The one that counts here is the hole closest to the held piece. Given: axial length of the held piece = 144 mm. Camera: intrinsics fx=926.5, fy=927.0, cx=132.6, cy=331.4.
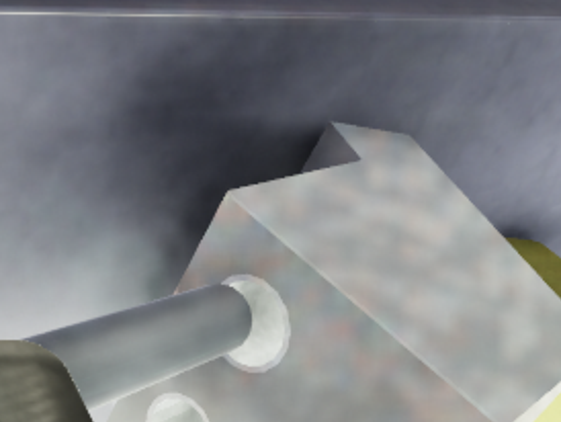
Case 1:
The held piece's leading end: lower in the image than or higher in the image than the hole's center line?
Higher

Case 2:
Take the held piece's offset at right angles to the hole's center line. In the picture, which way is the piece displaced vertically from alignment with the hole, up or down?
Up

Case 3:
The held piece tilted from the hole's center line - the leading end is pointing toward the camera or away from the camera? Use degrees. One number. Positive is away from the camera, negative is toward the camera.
8

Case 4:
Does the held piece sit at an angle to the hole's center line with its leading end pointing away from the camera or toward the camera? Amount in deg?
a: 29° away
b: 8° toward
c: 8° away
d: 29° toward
c
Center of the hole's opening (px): [247, 323]
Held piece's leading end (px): [226, 316]
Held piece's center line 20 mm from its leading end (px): [159, 341]
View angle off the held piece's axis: 31°

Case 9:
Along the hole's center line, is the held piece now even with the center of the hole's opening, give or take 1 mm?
No
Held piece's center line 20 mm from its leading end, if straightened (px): [145, 348]
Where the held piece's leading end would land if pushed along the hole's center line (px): [244, 309]
